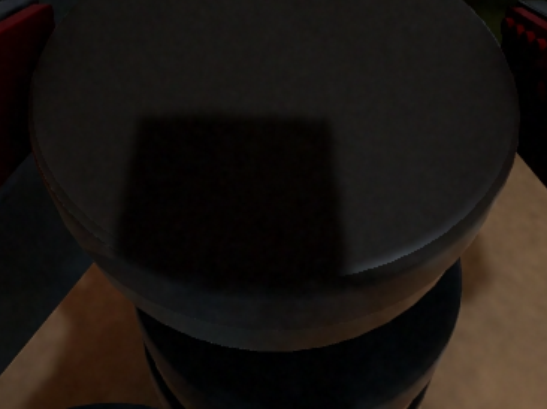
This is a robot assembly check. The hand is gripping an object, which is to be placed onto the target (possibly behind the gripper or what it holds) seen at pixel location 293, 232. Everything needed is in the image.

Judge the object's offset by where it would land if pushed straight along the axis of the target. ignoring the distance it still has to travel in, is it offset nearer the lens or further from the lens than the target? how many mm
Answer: nearer the lens, 4 mm
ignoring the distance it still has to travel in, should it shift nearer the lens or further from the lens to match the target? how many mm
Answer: further from the lens, 4 mm
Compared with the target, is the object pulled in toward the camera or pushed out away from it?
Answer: Pulled in
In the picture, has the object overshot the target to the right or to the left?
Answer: It has overshot to the left.
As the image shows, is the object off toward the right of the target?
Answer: No
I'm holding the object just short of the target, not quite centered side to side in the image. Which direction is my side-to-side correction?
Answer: Rightward.
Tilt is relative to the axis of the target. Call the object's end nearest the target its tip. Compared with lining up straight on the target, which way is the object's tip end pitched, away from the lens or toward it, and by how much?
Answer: Away from the lens, 7.1°
